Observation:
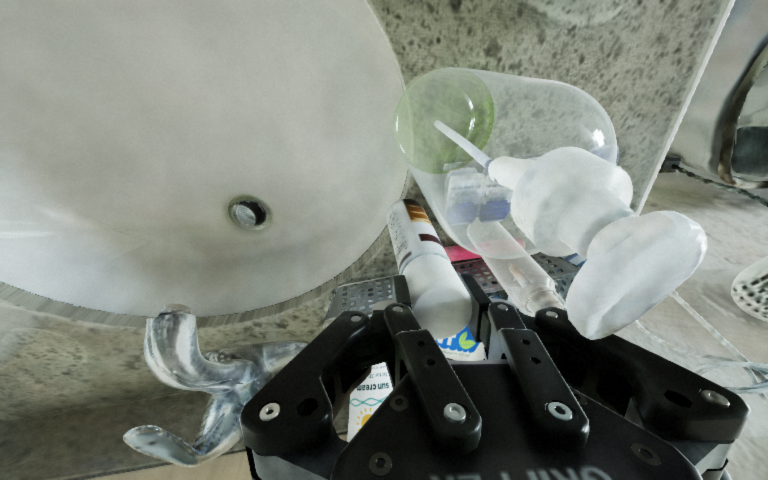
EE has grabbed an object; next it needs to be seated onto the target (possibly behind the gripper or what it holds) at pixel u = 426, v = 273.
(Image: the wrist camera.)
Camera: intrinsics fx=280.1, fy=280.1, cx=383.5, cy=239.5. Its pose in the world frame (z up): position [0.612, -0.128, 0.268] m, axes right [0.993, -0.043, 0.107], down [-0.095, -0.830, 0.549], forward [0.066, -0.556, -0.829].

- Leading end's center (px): (428, 279)
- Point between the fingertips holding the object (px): (430, 288)
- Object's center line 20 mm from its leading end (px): (433, 294)
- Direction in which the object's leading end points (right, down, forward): [-0.01, -0.30, 0.96]
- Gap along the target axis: 5.4 mm
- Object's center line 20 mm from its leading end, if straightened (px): (436, 301)
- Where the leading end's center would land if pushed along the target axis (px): (426, 273)
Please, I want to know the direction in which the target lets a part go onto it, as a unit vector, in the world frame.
[0.00, 0.00, -1.00]
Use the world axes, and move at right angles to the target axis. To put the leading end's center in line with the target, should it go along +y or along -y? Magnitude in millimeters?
0.1 mm -y
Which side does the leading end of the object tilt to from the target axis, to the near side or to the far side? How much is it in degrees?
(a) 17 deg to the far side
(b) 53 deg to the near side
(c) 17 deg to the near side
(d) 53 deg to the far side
a
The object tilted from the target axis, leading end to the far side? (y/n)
Yes
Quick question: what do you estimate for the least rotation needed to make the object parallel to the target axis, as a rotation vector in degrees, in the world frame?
[17, 5, 0]
